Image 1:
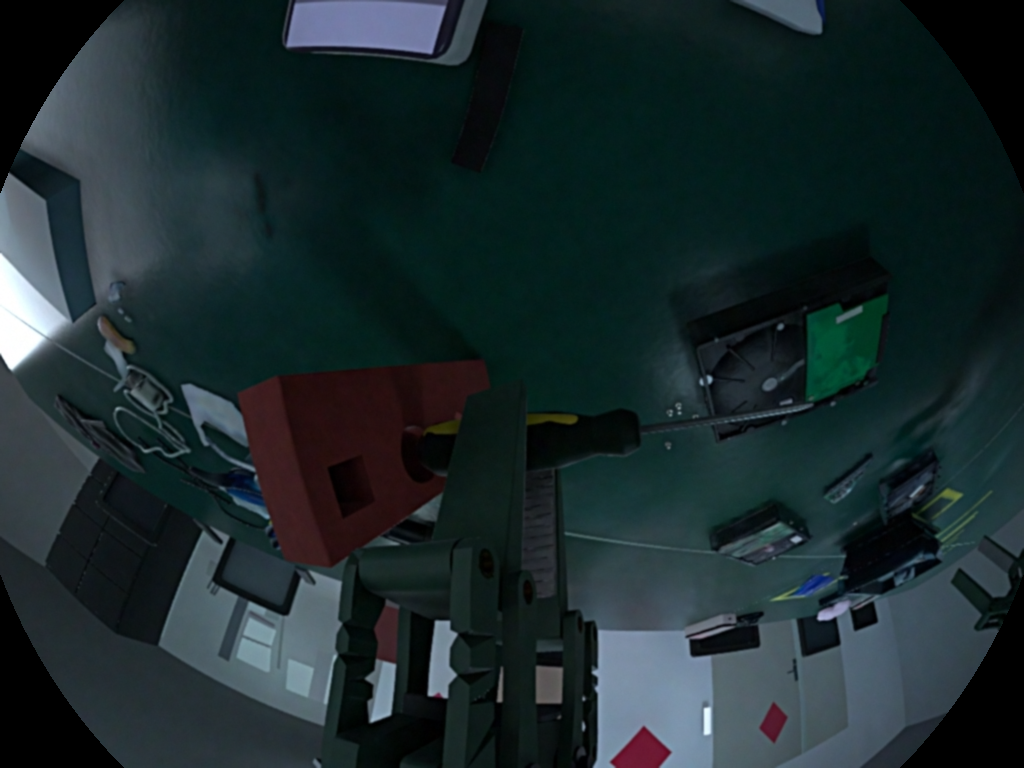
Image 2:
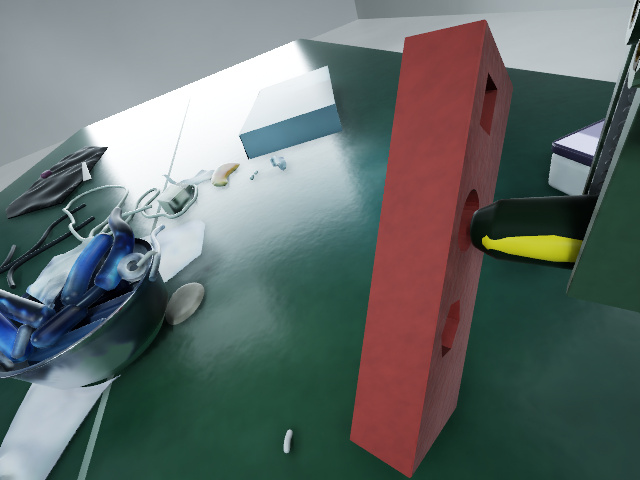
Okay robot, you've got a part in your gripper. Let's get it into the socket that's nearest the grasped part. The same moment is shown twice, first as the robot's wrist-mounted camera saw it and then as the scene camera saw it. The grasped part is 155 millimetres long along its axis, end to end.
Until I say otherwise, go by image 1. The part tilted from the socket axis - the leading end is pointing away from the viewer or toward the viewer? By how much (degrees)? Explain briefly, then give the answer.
Leading end at (423, 450)
50 mm back along its center line: (526, 442)
If it were straight, that would be at (529, 432)
The difference has a component of 3.6 px toward the viewer
At about 0.83 px/mm, that's 3.6 / 0.83 = 4.3 mm
Its back end leans asin(4.3 / 50) = 5° that way, so its leading end points away from the viewer
Answer: 5° away
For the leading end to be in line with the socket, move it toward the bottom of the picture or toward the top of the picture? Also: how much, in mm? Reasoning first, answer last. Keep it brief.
Leading end at (423, 450), socket at (418, 454)
Gap along the axis ≈ 1.1 mm
Pushed straight in, it lands at (421, 450)
Its miss has a component of 3.8 px toward the top of the picture
Scale that way ≈ 2.26 px/mm
Offset = 3.8 / 2.26 = 1.7 mm
Answer: 1.7 mm down
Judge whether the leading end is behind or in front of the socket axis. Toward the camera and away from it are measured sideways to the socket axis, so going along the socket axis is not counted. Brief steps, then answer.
Image 1: leading end at (423, 450), socket at (418, 454)
Image 2: leading end at (471, 228), socket at (469, 221)
Let g be the gap along the axis, d the offset away from image 1's camera, and s the offset downward in image 1
s ≈ -1.7 mm
In image 1 it looks 2.2 mm out along the axis: 0.82 g + 0.58 d = 2.2
In image 2 it looks 2.6 mm across the axis (down is positive): 0.99 d - 0.15 s = 2.6
Solving: g = 1.0 mm, d = 2.4 mm
Answer: behind
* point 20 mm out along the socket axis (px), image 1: (457, 448)
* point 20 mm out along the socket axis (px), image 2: (528, 228)
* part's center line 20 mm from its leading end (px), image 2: (531, 231)
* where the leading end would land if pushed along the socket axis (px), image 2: (468, 228)
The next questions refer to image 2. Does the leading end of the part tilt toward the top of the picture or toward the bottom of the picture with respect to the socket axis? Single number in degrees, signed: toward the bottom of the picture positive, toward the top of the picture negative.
6
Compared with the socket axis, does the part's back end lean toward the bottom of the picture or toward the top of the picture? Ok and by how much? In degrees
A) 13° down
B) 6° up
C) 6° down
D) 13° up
B
